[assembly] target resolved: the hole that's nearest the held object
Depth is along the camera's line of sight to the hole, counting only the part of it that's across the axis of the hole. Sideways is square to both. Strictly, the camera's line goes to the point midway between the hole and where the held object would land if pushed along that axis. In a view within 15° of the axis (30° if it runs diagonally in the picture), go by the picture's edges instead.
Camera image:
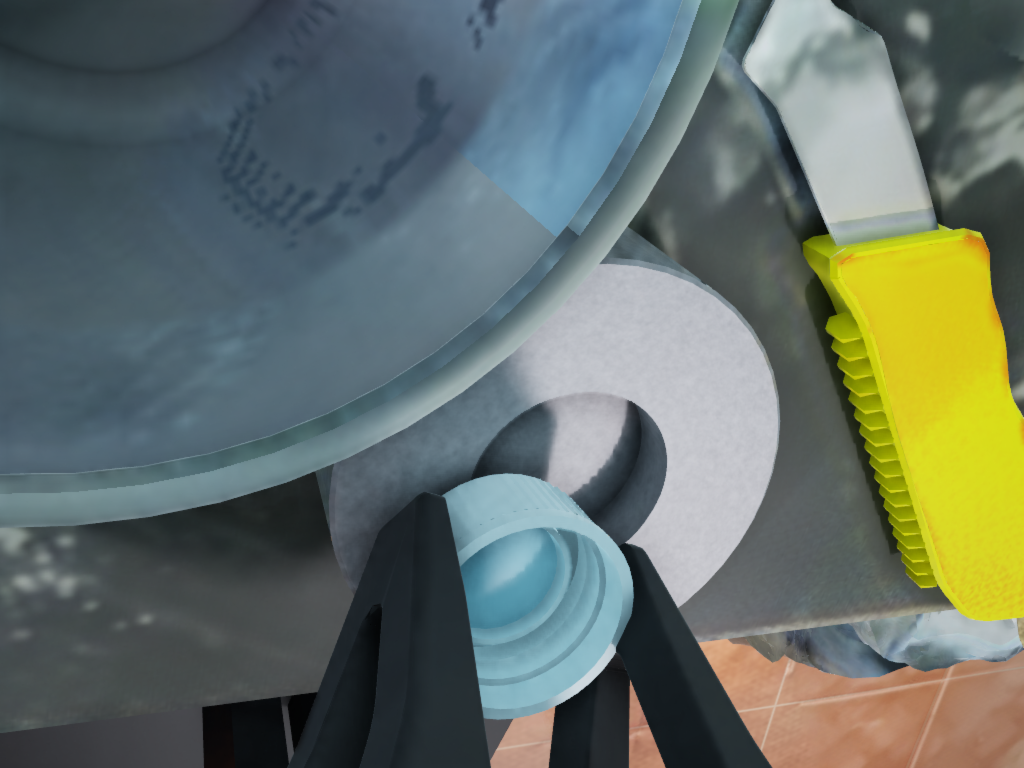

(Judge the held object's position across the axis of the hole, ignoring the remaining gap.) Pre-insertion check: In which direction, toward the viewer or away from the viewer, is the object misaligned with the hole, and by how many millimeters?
Away from the viewer, 2.5 mm

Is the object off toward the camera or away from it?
away

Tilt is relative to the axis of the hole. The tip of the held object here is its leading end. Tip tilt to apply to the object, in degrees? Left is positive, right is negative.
-5.0°

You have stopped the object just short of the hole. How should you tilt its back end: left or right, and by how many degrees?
Left, 5.0°

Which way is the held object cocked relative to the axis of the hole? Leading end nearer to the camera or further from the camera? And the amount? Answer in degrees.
further, 5.3°

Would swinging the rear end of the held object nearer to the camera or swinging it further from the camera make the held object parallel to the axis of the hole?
further

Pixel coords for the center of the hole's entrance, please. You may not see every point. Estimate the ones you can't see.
[570, 486]

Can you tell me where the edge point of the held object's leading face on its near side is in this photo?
[445, 488]

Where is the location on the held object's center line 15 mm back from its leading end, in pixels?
[526, 616]

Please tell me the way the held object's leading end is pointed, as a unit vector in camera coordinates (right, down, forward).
[-0.34, -0.32, 0.88]

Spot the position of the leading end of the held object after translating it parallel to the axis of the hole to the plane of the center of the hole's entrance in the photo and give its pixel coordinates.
[485, 550]

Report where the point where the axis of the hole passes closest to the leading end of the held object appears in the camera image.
[577, 498]
